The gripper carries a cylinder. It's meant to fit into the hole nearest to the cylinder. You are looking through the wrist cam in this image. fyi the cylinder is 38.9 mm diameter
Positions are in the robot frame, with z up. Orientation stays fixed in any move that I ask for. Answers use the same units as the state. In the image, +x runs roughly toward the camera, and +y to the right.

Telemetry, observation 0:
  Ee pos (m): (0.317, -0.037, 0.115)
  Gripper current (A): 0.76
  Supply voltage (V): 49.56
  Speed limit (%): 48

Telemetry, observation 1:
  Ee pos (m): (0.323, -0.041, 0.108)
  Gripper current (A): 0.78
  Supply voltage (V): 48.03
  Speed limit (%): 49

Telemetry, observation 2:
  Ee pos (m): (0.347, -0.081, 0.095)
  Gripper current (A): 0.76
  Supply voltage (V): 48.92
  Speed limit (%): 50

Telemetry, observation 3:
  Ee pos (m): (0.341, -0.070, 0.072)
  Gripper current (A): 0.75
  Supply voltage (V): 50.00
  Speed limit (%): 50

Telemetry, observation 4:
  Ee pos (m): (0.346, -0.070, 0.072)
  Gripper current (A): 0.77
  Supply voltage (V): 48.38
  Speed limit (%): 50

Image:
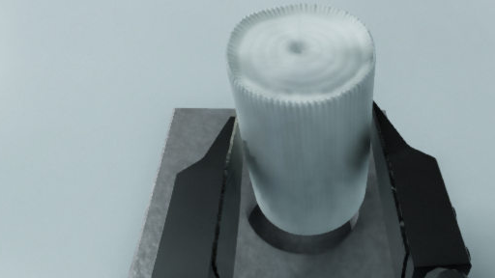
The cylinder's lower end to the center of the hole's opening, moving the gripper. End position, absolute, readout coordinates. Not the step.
(0.346, -0.072, 0.064)
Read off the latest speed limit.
50%
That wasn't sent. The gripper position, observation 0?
(0.317, -0.037, 0.115)
